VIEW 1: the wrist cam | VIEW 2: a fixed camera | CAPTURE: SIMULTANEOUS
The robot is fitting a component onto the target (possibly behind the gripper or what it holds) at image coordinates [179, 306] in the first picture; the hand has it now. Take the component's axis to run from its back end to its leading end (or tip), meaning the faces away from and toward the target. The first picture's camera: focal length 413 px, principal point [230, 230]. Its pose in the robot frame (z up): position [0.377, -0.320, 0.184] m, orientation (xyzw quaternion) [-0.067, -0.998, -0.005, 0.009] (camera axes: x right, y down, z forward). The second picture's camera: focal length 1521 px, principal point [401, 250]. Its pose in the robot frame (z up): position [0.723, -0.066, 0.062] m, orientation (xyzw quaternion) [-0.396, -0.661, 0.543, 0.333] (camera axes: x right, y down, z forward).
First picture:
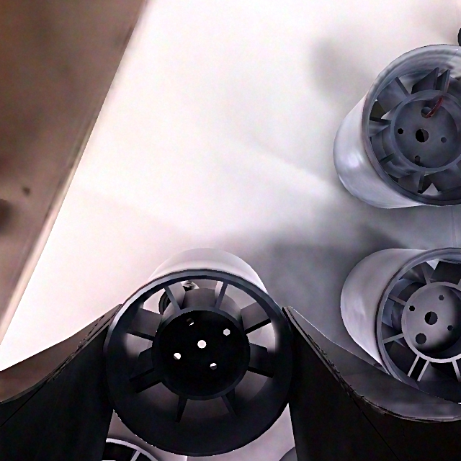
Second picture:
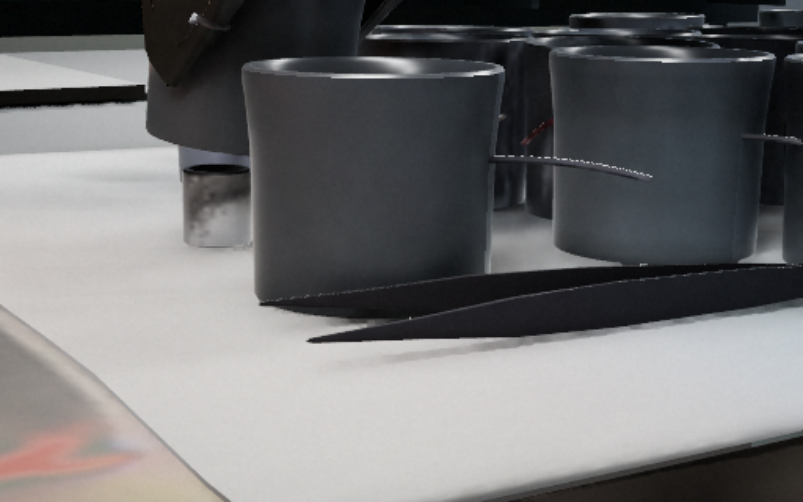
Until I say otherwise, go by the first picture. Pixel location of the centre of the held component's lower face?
[204, 311]
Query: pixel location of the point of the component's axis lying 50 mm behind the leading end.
[199, 366]
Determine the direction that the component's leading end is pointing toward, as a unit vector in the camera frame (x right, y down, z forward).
[-0.03, -0.12, 0.99]
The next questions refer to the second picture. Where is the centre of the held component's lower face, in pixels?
[246, 137]
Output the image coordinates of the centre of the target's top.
[217, 168]
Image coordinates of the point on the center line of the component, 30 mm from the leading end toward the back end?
[256, 23]
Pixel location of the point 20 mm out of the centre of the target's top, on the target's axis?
[216, 90]
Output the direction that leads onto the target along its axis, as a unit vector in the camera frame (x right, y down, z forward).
[-0.01, 0.98, 0.19]
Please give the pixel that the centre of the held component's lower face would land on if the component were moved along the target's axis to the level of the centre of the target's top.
[246, 164]
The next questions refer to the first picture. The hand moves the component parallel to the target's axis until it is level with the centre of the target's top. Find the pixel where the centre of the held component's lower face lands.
[205, 307]
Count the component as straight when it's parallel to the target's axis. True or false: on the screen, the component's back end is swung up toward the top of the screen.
False
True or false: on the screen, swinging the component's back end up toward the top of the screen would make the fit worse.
False
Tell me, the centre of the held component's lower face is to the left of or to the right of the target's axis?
right
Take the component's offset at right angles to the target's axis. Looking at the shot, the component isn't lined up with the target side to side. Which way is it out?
Right
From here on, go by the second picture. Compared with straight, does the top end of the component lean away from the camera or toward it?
toward
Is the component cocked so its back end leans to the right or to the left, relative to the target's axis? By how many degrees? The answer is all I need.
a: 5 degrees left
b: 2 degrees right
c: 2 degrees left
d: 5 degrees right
d
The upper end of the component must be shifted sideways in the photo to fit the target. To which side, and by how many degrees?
Left, 5°
